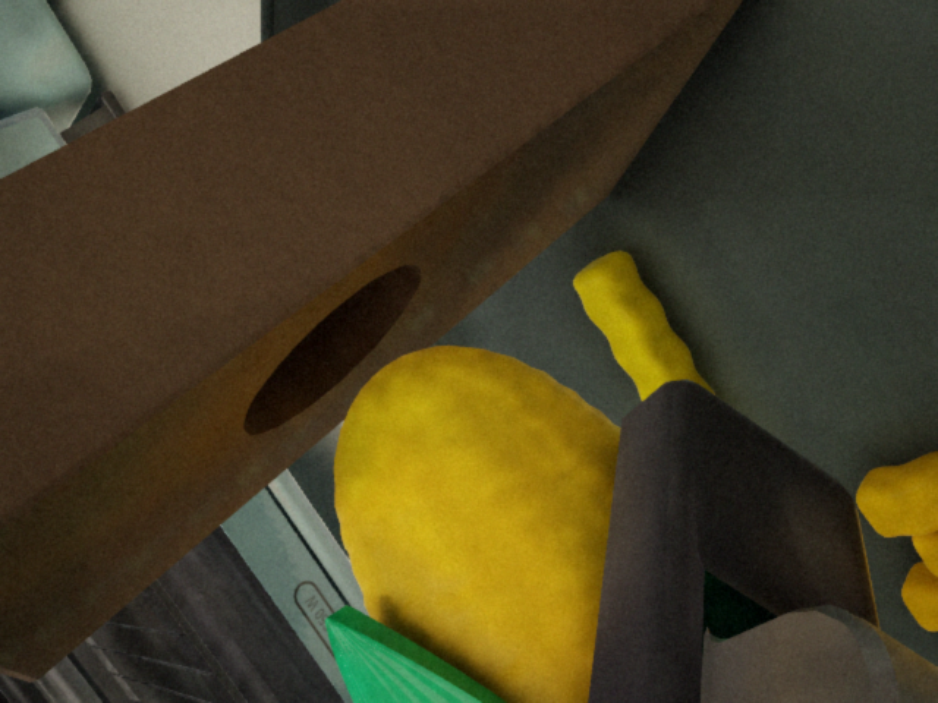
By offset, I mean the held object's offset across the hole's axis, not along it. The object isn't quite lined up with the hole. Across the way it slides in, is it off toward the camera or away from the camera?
toward

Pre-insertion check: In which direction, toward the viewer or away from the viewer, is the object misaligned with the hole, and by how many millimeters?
Toward the viewer, 2.6 mm

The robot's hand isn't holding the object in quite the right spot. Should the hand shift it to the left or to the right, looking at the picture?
It should shift it to the left.

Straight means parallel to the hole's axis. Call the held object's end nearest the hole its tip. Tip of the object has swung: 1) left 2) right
2

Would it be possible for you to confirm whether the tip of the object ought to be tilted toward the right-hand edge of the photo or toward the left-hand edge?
It ought to be tilted toward the left-hand edge.

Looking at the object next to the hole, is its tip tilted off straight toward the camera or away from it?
Its tip is tilted off away from the camera.

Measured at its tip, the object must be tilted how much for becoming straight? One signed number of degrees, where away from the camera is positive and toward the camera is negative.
-9.8°
